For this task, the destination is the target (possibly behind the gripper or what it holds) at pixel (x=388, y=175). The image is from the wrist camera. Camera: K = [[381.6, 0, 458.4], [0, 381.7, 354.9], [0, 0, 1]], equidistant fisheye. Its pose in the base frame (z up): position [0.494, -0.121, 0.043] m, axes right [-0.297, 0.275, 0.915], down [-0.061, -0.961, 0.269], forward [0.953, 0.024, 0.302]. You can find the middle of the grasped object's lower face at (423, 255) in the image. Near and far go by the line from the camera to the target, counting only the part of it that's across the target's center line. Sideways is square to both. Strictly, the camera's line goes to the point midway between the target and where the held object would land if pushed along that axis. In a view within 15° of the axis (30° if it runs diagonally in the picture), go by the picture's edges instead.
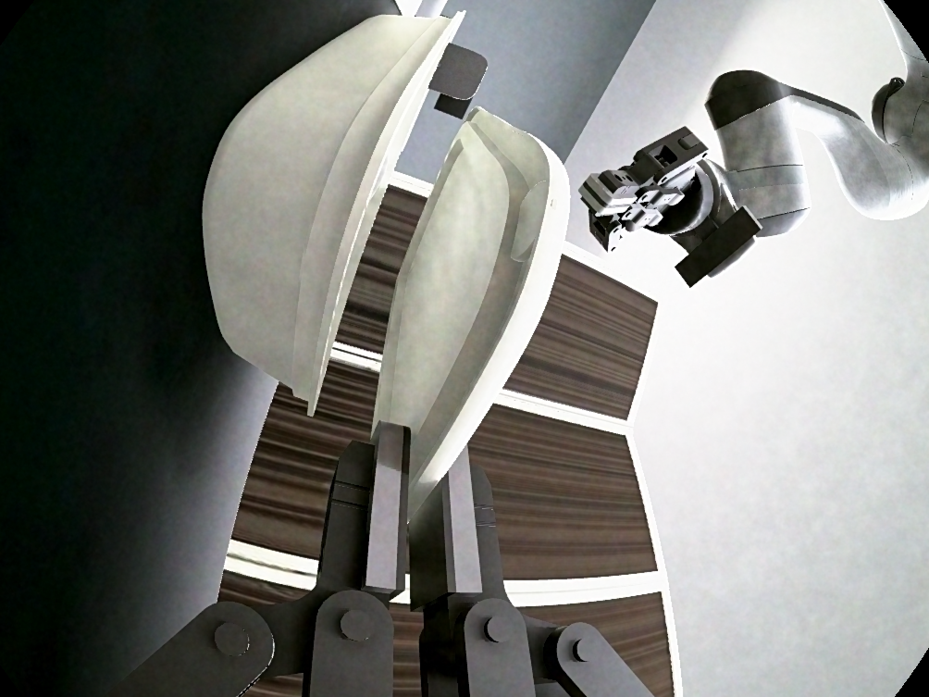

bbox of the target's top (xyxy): [308, 5, 466, 438]
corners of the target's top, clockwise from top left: (466, 5), (308, 438), (367, 183), (392, 173)
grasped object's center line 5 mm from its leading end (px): (435, 259)
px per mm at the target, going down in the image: 2.4
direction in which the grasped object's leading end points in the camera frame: [-0.92, -0.27, -0.29]
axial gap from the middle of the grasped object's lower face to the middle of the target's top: 24.1 mm
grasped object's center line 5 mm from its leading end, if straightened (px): (435, 259)
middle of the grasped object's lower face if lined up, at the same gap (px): (442, 194)
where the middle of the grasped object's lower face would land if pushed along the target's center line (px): (365, 236)
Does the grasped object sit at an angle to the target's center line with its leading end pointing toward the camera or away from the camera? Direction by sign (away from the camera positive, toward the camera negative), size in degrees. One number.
1
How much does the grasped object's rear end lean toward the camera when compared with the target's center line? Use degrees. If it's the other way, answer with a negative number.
1
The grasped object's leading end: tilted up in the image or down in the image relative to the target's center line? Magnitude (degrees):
0 degrees
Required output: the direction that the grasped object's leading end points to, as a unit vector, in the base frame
[0.02, 0.00, -1.00]
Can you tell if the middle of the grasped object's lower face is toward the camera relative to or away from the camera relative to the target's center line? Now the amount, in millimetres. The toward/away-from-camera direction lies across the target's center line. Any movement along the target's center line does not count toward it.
Hard to tell from this view: somewhere between 29.0 mm toward and 8.0 mm toward. A closer look or another angle would help.
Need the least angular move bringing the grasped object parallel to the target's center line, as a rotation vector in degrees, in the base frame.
[0, 1, 0]
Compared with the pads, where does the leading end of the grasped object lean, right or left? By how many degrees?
89 degrees left
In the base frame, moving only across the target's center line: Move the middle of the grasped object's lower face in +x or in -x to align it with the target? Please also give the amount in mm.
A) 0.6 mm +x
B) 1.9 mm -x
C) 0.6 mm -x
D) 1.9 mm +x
D
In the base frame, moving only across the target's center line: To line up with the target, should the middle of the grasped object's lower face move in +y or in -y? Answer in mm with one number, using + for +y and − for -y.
28.5
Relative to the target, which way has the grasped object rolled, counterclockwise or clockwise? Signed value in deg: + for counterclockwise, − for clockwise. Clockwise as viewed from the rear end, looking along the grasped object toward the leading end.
-21
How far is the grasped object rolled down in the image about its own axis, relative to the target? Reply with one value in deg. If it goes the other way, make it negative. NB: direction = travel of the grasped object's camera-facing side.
-21
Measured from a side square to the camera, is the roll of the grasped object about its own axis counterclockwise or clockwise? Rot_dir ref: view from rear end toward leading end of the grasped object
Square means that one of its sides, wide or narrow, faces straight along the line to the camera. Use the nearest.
counterclockwise
